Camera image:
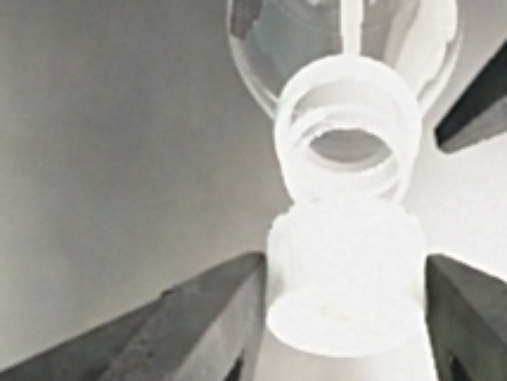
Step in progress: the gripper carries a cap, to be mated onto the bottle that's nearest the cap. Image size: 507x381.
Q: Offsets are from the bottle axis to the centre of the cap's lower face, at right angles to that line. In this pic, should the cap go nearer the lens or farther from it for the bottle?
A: Nearer
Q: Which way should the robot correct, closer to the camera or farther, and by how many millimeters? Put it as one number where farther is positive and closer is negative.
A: -7.9 mm
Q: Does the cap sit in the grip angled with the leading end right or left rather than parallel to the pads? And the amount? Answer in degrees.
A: 0°
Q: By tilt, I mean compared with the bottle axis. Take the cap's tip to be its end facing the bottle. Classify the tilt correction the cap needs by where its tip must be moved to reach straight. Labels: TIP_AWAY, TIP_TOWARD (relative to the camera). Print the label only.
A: TIP_AWAY
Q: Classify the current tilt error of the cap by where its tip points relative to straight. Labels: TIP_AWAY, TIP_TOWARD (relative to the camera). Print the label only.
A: TIP_TOWARD
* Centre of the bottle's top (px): x=347, y=176
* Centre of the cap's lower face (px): x=345, y=239
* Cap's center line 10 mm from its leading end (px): x=345, y=283
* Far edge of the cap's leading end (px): x=346, y=279
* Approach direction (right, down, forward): [-0.01, -0.61, 0.79]
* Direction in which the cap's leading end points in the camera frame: [0.00, -0.87, 0.49]
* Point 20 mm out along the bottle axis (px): x=347, y=230
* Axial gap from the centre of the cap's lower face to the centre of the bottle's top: 11.1 mm
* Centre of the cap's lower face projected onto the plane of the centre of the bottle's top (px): x=345, y=209
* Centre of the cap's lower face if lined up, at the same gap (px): x=347, y=205
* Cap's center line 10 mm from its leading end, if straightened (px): x=346, y=269
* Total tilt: 23°
